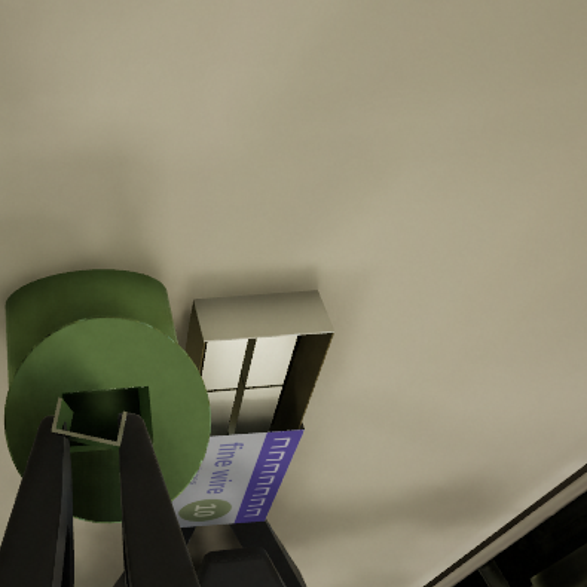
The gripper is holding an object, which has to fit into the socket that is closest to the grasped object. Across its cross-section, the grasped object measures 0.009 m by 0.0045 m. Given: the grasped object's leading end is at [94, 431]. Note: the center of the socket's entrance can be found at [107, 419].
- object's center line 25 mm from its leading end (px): [89, 421]
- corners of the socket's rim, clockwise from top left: [61, 393], [148, 386], [153, 445], [66, 452]
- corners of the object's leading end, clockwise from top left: [70, 411], [125, 423], [119, 451], [64, 439]
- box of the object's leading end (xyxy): [64, 411, 125, 451]

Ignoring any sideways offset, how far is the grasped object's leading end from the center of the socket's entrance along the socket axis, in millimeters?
Hard to tell from nearly end-on: roughly 0 to 12 mm. A side view would settle it.
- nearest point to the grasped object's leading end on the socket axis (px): [109, 419]
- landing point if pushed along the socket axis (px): [93, 430]
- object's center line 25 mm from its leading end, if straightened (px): [106, 439]

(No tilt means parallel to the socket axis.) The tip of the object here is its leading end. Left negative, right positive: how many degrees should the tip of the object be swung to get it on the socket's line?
-5°

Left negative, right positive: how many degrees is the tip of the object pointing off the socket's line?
5°

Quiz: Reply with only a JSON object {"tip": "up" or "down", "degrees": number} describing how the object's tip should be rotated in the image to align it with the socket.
{"tip": "up", "degrees": 5}

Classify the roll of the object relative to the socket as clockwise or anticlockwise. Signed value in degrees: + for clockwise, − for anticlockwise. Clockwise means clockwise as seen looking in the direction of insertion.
17

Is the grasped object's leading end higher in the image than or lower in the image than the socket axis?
lower

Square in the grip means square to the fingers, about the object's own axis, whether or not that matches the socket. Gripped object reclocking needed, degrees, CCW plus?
+14°

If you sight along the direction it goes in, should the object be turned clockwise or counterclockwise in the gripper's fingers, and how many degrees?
Counterclockwise, 14 degrees
